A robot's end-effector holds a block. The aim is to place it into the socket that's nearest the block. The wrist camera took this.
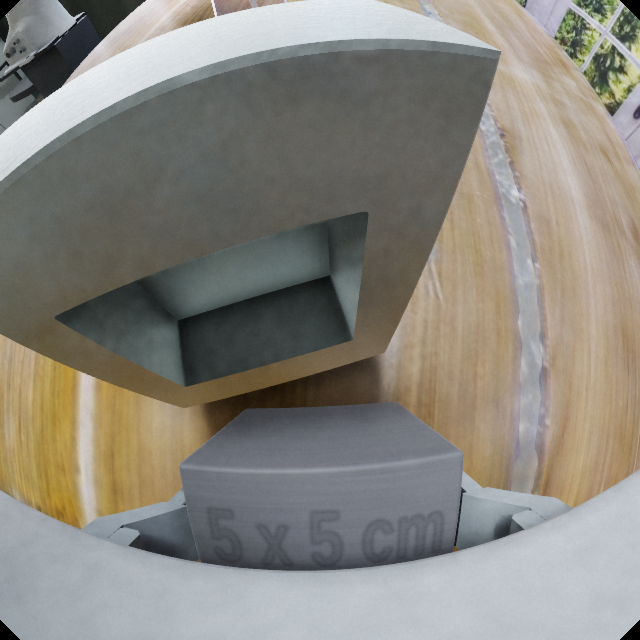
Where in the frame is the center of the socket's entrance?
[238, 332]
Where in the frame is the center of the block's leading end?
[320, 427]
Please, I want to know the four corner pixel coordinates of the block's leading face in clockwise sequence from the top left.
[176, 463], [245, 408], [397, 400], [465, 451]
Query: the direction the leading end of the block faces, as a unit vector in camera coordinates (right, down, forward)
[-0.05, -1.00, 0.08]
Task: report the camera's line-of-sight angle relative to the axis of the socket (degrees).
65.4
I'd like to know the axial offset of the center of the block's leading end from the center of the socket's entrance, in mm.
24.2
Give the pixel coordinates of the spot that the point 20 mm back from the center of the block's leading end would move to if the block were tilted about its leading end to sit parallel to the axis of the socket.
[343, 500]
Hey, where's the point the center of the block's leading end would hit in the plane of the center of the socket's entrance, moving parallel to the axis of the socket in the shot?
[296, 342]
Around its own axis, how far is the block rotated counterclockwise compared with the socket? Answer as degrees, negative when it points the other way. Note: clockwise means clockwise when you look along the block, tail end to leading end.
0.5
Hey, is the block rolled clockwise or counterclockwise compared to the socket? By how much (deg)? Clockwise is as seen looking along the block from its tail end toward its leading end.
0.5° counterclockwise
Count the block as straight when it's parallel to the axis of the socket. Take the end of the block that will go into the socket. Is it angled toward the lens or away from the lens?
Toward the lens
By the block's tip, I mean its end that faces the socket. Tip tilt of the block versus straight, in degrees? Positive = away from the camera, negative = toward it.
-20.9°
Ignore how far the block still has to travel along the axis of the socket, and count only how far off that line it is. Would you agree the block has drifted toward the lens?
No
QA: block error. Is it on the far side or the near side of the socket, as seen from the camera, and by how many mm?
Far side, 15.0 mm
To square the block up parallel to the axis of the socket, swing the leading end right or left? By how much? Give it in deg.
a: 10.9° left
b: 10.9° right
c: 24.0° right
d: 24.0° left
a
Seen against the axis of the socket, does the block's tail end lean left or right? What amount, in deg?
10.9° left
